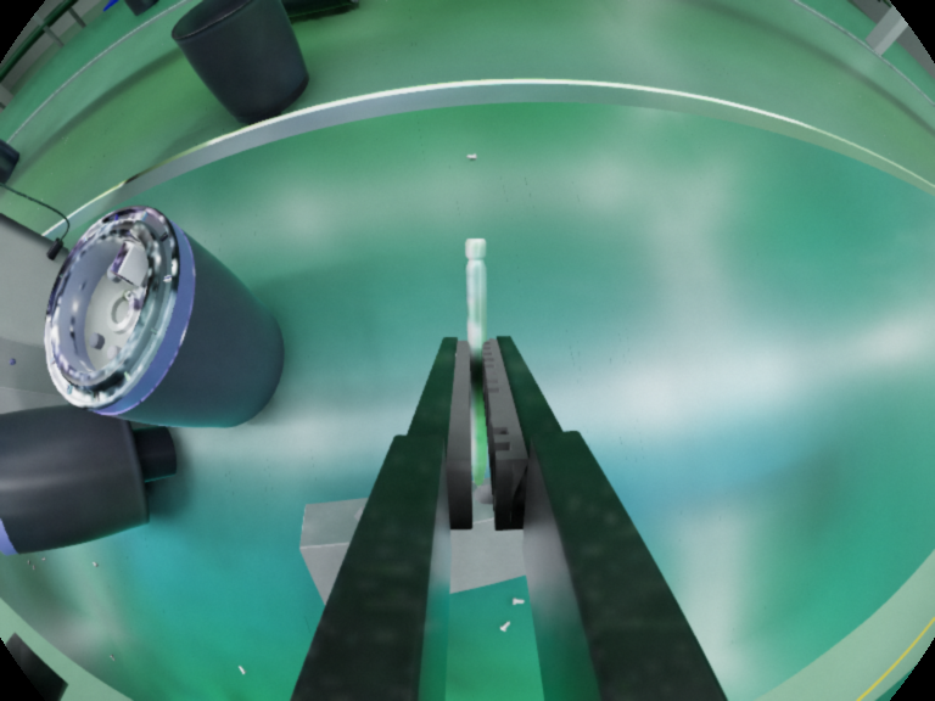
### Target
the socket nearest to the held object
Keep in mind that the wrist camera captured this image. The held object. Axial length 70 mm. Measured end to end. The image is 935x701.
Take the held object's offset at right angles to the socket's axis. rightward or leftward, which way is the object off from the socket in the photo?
leftward

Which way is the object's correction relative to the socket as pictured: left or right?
Right

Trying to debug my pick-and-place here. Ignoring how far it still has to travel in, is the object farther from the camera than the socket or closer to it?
Farther

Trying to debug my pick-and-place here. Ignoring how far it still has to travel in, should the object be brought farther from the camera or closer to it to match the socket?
Closer
